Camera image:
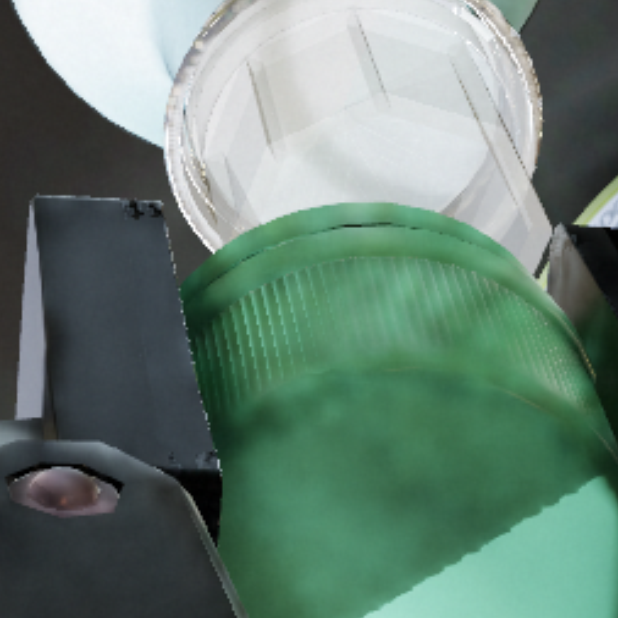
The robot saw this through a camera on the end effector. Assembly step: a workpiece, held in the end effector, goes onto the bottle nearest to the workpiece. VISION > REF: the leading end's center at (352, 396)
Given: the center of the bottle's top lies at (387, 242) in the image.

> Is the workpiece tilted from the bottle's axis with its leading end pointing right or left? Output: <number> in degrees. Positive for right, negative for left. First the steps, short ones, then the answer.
Leading end at (352, 396)
10 mm back along its center line: (377, 485)
If it were straight, that would be at (376, 485)
The difference has a component of 0.6 px right
At about 18.72 px/mm, that's 0.6 / 18.72 = 0.0 mm
Its tail end leans asin(0.0 / 10) = 0° that way
Final answer: 0
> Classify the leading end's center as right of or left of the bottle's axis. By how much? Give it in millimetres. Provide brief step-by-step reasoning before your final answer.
Leading end at (352, 396), bottle at (387, 242)
Gap along the axis ≈ 22.1 mm
Pushed straight on, it lands at (308, 231)
Its miss has a component of 73.0 px left
Scale that way ≈ 15.77 px/mm
Offset = 73.0 / 15.77 = 4.6 mm
Final answer: Left, 4.6 mm
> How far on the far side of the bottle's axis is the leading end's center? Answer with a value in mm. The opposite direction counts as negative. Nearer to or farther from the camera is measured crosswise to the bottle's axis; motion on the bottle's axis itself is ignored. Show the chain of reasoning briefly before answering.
Leading end at (352, 396), bottle at (387, 242)
Gap along the axis ≈ 22.1 mm
Pushed straight on, it lands at (308, 231)
Its miss has a component of 32.8 px closer to the camera
Scale that way ≈ 14.01 px/mm
Offset = 32.8 / 14.01 = 2.3 mm
Final answer: -2.3
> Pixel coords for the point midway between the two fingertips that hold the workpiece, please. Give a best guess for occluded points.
(335, 372)
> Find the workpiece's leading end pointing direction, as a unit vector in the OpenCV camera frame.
[0.02, -0.40, 0.92]
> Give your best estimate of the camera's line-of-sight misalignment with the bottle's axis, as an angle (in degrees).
27°
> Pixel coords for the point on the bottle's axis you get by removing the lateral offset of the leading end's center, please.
(441, 409)
